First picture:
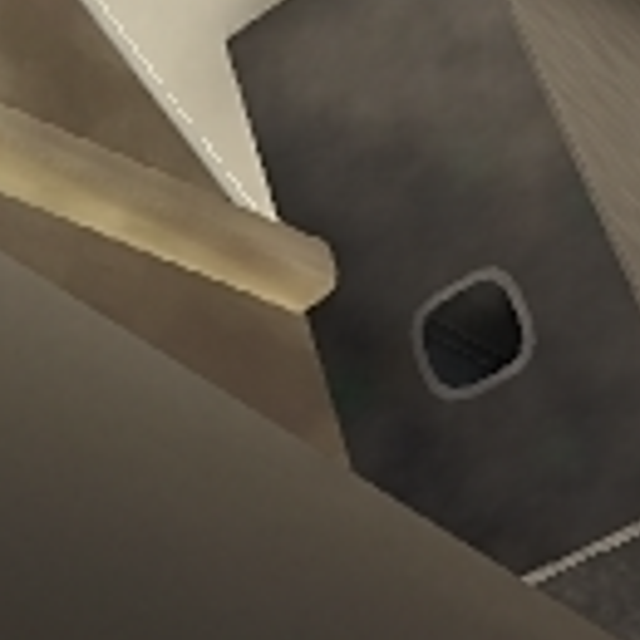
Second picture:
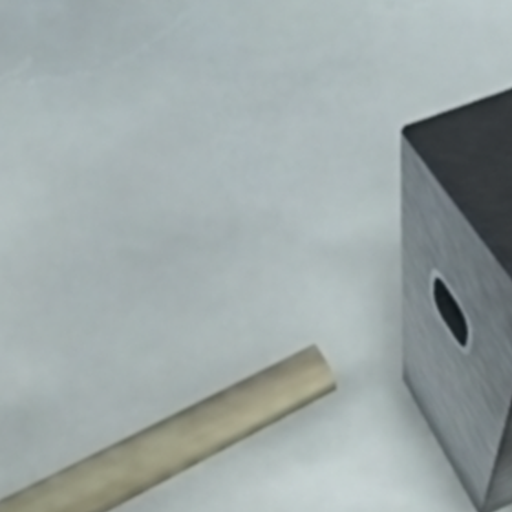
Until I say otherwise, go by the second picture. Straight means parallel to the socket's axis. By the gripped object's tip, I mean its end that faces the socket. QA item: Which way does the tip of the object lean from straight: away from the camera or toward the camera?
The tip leans 3° away from the camera.
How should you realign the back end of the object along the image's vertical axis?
Tilt it up
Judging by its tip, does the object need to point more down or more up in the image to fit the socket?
down
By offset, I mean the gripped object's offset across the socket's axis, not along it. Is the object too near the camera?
Yes
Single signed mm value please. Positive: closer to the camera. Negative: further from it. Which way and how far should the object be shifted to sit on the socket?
-1.9
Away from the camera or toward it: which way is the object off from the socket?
toward
